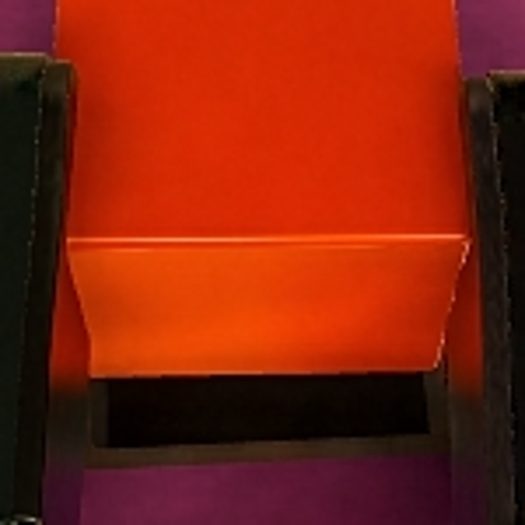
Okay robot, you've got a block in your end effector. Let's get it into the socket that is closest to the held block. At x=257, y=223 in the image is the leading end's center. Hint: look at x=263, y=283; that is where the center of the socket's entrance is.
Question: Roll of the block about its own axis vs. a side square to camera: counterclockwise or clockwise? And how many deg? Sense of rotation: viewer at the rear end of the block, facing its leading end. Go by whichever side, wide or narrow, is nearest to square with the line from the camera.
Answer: counterclockwise, 1°
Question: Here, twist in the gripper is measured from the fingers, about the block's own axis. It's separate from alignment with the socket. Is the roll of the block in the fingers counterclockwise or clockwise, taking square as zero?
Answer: counterclockwise
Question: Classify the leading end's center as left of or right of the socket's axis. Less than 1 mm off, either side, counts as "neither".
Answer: neither
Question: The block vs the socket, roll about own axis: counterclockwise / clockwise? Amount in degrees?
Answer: clockwise, 2°
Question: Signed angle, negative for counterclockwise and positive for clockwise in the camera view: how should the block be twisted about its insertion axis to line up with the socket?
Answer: -2°
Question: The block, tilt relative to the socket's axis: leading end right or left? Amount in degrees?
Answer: 0°
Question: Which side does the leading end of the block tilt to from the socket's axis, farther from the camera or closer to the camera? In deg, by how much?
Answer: farther, 1°
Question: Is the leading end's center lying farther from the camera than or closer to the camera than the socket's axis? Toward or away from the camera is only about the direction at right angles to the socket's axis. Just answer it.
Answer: farther
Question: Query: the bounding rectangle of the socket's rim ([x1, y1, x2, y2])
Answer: [90, 134, 451, 449]
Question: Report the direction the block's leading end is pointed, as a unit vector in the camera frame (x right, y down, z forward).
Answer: [-0.02, 0.44, 0.90]
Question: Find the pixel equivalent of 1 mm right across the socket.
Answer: 10.0
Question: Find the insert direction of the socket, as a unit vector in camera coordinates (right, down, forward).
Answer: [-0.01, 0.46, 0.89]
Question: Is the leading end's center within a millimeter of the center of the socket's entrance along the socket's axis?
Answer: no
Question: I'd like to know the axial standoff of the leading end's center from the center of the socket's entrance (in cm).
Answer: 0.9 cm
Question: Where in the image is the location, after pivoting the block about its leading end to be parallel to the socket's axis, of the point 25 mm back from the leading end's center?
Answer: x=255, y=75
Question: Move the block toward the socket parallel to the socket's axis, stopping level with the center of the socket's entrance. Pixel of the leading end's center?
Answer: x=257, y=267
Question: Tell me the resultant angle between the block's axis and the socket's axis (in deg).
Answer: 1°
